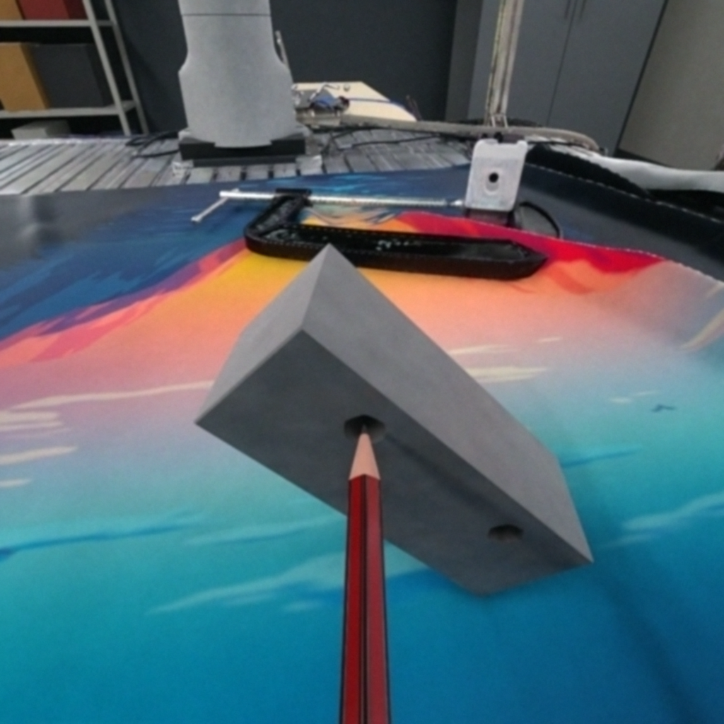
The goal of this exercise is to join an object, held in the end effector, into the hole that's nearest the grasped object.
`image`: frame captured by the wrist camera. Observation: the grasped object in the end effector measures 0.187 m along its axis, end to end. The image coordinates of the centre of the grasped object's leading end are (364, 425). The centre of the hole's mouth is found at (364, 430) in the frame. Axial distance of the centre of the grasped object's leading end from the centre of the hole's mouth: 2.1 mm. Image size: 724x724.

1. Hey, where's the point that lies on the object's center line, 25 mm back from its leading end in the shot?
(364, 510)
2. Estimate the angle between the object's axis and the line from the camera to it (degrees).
40.5
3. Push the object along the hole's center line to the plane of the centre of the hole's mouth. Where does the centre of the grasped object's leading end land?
(365, 419)
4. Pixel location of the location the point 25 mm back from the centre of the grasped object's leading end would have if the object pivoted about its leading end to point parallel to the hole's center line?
(355, 519)
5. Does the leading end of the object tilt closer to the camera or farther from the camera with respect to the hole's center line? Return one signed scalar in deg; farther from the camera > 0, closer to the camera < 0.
+6.8
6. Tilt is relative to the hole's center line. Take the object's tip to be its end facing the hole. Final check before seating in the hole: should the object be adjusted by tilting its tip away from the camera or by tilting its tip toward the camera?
It should be adjusted by tilting its tip 6.8° toward the camera.
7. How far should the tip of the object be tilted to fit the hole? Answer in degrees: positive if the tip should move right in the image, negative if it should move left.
+3.9°
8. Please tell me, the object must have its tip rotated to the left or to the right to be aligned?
To the right.
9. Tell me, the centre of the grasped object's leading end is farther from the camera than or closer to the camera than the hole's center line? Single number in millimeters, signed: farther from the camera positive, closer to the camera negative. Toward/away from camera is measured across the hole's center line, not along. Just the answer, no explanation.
-4.1
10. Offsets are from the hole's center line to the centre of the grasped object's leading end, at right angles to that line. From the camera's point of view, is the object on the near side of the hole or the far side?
The near side.
